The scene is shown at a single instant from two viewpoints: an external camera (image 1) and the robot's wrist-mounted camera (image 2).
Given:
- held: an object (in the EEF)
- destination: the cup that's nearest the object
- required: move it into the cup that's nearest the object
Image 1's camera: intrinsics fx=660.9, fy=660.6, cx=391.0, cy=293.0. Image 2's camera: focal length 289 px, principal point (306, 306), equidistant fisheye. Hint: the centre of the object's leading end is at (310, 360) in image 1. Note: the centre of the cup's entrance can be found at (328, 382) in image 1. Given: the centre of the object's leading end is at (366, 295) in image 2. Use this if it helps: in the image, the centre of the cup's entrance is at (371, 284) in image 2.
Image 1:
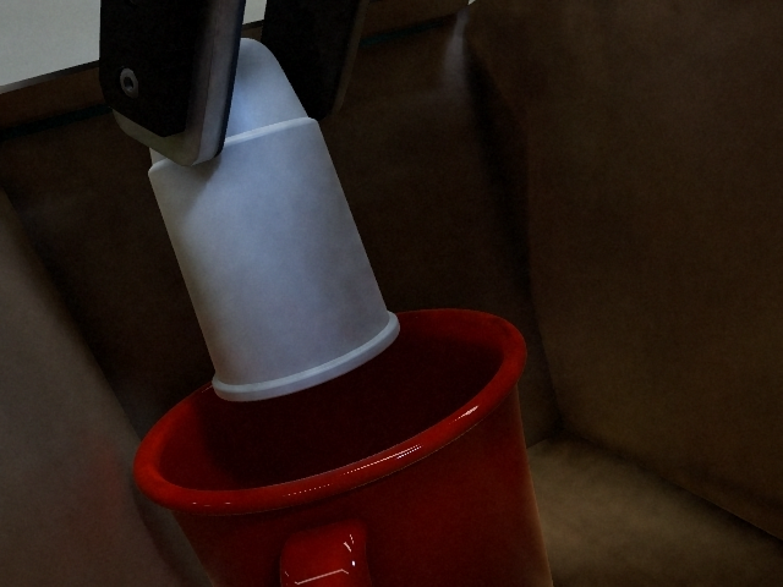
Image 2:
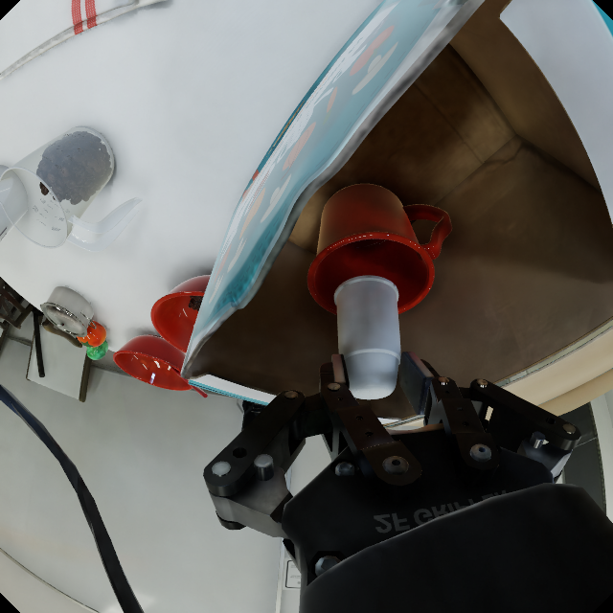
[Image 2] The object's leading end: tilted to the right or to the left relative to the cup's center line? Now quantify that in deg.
right, 1°

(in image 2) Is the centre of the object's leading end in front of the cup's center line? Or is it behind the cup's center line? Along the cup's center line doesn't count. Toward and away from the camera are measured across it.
behind

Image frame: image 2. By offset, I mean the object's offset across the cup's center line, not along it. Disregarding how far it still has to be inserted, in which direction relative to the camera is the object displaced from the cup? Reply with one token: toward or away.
away

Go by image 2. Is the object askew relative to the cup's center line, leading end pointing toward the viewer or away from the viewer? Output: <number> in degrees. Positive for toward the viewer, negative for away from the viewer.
1
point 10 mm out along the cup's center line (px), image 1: (315, 342)
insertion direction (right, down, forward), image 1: [0.28, 0.93, 0.24]
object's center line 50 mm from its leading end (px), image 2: (369, 360)
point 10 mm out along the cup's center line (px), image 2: (373, 295)
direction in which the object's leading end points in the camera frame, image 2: [0.07, -0.82, 0.58]
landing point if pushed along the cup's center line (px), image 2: (365, 290)
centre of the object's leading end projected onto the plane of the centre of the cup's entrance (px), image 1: (315, 376)

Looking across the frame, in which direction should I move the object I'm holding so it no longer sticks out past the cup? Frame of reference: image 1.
To the right.

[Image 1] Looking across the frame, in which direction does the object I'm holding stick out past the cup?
To the left.
